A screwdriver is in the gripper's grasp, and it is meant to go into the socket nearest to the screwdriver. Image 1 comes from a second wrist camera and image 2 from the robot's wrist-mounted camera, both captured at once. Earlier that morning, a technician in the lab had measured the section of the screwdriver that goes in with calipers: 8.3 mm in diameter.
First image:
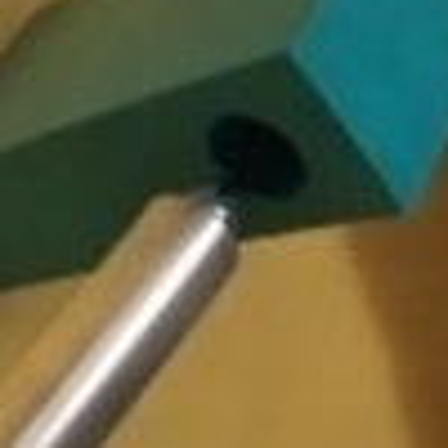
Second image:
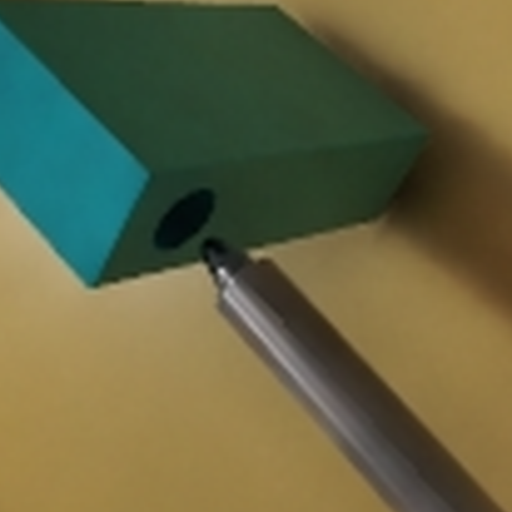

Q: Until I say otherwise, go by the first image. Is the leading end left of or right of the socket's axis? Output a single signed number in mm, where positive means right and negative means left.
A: -0.3
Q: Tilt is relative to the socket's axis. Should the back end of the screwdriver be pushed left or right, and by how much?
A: Right, 4°
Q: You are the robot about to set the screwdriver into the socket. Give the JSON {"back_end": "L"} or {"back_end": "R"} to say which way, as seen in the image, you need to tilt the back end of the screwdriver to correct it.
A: {"back_end": "R"}
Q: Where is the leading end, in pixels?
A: (235, 182)
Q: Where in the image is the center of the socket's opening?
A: (256, 157)
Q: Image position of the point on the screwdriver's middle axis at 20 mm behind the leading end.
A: (111, 341)
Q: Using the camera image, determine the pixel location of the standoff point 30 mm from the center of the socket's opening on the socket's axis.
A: (88, 417)
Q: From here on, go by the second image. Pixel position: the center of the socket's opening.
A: (185, 220)
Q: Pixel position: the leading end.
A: (204, 239)
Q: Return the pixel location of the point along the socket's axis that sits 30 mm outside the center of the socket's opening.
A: (365, 404)
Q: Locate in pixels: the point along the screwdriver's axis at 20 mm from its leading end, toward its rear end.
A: (320, 367)
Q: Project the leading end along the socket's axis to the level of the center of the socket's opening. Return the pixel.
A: (186, 220)
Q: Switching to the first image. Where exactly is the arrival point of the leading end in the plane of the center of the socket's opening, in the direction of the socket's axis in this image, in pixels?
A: (252, 156)
